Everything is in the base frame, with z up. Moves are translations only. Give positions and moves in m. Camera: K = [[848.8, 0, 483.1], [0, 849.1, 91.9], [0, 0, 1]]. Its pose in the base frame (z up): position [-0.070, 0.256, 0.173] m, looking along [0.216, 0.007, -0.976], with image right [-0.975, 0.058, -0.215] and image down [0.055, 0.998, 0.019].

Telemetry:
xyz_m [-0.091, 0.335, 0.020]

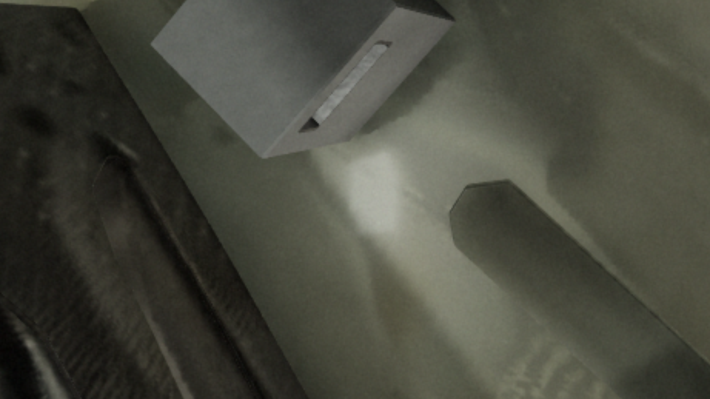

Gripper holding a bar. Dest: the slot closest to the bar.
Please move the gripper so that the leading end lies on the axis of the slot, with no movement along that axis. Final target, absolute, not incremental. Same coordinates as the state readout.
[-0.090, 0.336, 0.017]
